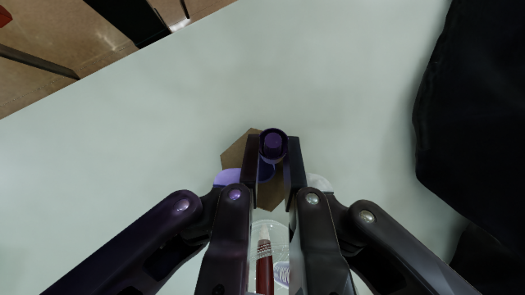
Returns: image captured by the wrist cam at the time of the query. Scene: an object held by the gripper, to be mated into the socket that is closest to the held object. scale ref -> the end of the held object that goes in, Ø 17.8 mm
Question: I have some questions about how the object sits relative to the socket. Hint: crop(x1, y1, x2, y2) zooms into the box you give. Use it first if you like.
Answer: crop(220, 110, 320, 210)
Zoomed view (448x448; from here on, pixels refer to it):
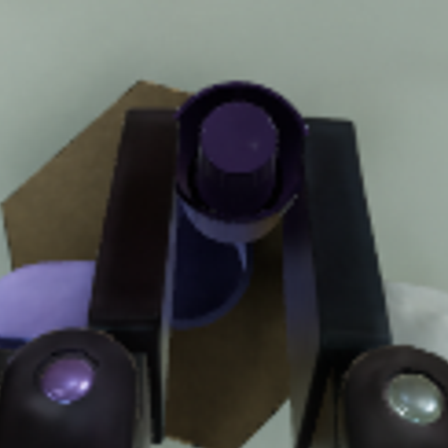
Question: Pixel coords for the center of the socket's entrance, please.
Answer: [182, 256]
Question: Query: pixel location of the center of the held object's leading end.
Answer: [234, 193]
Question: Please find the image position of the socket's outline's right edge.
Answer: [245, 255]
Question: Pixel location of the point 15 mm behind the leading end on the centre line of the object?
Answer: [236, 167]
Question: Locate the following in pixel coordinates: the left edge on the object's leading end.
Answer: [182, 194]
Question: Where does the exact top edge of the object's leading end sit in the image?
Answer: [233, 144]
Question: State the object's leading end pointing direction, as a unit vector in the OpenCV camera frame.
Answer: [0.04, 0.27, 0.96]
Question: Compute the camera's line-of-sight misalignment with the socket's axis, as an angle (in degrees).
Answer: 9
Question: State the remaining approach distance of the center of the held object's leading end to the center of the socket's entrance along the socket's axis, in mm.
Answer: Unclear from nearly end-on: roughly 0 to 7 mm. A look from the side would help.
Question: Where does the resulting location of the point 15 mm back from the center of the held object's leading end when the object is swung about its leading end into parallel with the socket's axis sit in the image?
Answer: [235, 168]
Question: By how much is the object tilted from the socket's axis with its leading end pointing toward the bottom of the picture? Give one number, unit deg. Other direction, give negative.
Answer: +1
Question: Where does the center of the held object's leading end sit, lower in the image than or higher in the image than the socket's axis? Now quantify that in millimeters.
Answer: 9.3 mm higher
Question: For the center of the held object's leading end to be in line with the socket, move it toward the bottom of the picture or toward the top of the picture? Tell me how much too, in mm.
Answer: 9.3 mm down
